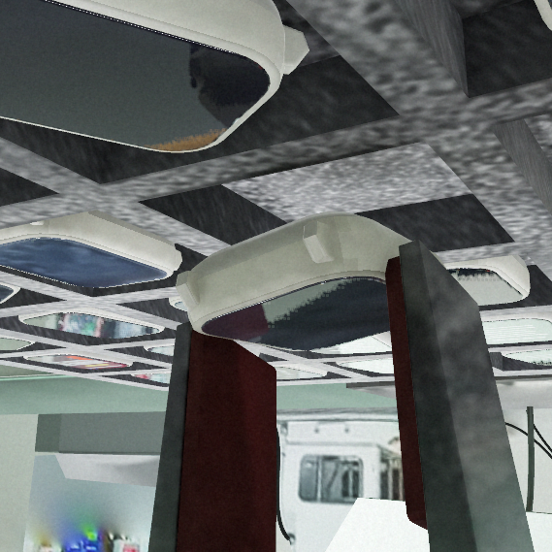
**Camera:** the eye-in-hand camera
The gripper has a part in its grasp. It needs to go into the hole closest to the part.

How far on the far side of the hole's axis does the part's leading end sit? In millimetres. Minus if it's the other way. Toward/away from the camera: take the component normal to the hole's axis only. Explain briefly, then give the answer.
Leading end at (317, 257), hole at (338, 222)
Gap along the axis ≈ 11.0 mm
Pushed straight in, it lands at (318, 202)
Its miss has a component of 19.7 px towards the camera
Scale that way ≈ 1.65 px/mm
Offset = 19.7 / 1.65 = 11.9 mm
Answer: -11.9
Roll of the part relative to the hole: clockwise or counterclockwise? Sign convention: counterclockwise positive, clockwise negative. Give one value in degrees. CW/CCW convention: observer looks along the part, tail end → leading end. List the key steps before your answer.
Across its leading end, its midline runs from (245, 283) to (398, 228)
Matched to the hole, that would run from (243, 282) to (399, 229)
So it's rolled about 2° counterclockwise
Answer: 2
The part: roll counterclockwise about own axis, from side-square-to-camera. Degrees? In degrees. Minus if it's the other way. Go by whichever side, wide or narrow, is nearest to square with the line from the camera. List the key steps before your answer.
Across its leading end, its midline runs from (245, 283) to (398, 228)
Square to the camera, that would run from (230, 273) to (406, 240)
So it's rolled about 27° counterclockwise
Answer: 27
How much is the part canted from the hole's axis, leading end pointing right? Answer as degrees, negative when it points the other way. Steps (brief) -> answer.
Leading end at (317, 257)
10 mm back along its center line: (327, 307)
If it were straight, that would be at (317, 309)
The difference has a component of 10.0 px right
At about 5.39 px/mm, that's 10.0 / 5.39 = 1.9 mm
Its tail end leans asin(1.9 / 10) = 11° that way, so its leading end points left
Answer: -11
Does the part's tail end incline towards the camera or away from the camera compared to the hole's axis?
Towards
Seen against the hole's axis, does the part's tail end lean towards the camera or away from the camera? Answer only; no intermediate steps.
Towards
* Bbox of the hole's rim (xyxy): [133, 140, 521, 271]
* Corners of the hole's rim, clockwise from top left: (133, 200), (425, 140), (521, 241), (286, 271)
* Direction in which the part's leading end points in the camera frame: [-0.16, -0.94, 0.31]
